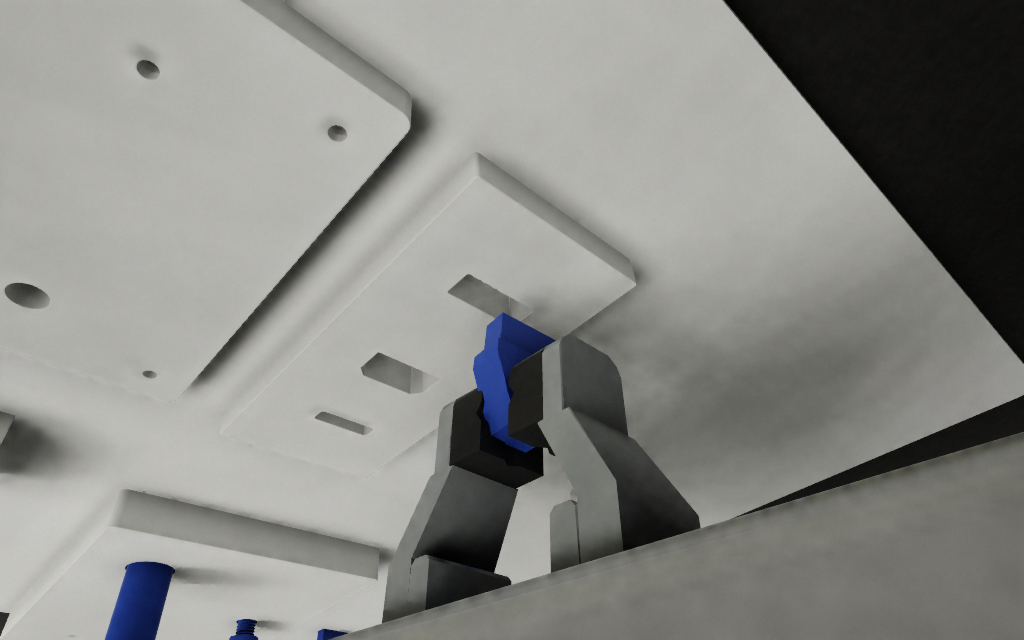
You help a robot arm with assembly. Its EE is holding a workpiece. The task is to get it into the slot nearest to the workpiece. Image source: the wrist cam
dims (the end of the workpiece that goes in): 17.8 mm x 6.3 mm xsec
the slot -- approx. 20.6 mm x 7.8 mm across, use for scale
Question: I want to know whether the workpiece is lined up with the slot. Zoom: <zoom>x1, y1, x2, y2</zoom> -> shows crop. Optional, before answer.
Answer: <zoom>400, 180, 670, 450</zoom>
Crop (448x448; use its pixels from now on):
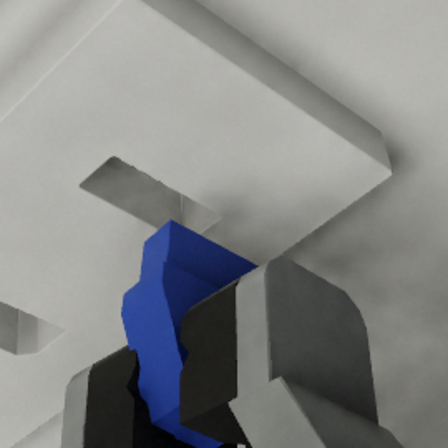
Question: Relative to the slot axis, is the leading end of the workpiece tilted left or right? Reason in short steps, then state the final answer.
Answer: Leading end at [209, 258]
10 mm back along its center line: [206, 317]
If it were straight, that would be at [217, 317]
The difference has a component of 10.9 px left
At about 7.66 px/mm, that's 10.9 / 7.66 = 1.4 mm
Its tail end leans asin(1.4 / 10) = 8° that way, so its leading end points right
Answer: Right
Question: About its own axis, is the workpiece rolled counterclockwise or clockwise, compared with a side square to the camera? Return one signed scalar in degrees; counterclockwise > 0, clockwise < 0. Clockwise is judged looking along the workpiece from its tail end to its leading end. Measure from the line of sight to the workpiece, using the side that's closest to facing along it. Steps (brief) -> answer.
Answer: Across its leading end, its midline runs from [156, 231] to [260, 285]
Square to the camera, that would run from [145, 254] to [274, 262]
So it's rolled about 35° clockwise
Answer: -35
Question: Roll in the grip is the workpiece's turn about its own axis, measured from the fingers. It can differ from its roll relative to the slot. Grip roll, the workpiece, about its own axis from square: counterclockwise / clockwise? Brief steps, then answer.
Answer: Across its leading end, its midline runs from [156, 231] to [260, 285]
Square in the fingers, that would run from [161, 227] to [255, 288]
So it's rolled about 6° counterclockwise
Answer: Counterclockwise
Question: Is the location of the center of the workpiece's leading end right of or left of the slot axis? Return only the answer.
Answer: Right
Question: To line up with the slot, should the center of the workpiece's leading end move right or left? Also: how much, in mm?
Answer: Left, 7.3 mm
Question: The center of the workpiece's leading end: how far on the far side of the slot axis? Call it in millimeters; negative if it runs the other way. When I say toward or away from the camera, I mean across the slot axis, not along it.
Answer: 1.0
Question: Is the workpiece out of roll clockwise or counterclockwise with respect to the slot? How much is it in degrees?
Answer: Counterclockwise, 6°
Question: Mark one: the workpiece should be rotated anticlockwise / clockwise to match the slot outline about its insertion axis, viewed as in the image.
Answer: clockwise
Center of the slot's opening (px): [151, 202]
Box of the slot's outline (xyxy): [77, 155, 222, 244]
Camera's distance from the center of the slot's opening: 15.0 cm
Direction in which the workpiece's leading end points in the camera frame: [0.06, -0.76, 0.65]
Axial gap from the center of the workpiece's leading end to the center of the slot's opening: 10.6 mm
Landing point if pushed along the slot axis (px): [202, 201]
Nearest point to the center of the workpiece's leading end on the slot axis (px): [156, 259]
